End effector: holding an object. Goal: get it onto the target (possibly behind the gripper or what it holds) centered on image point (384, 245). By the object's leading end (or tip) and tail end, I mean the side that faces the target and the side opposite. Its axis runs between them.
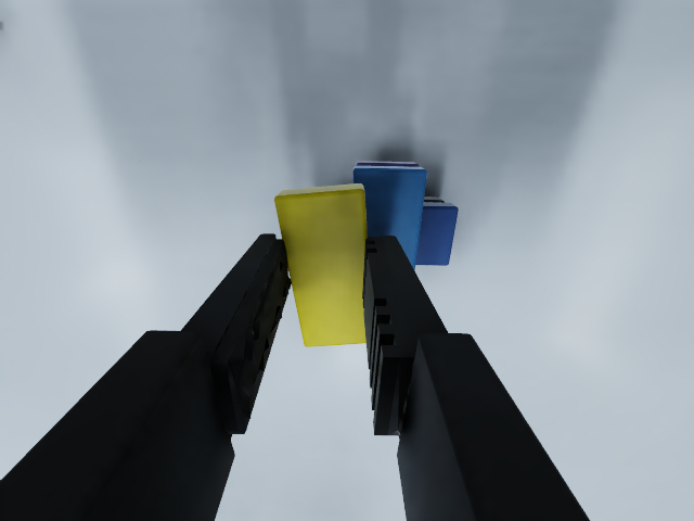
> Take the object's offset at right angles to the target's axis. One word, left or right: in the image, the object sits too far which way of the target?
left
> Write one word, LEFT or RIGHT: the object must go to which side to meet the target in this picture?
RIGHT
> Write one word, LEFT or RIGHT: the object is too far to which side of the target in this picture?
LEFT
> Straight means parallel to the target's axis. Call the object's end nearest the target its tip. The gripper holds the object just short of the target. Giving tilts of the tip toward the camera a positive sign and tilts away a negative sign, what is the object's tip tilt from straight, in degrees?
+3°
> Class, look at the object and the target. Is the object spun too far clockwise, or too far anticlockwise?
anticlockwise
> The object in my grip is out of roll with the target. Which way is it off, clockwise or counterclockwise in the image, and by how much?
Counterclockwise, by 6°.
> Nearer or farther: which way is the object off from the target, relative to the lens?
Farther
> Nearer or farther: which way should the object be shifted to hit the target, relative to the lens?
Nearer
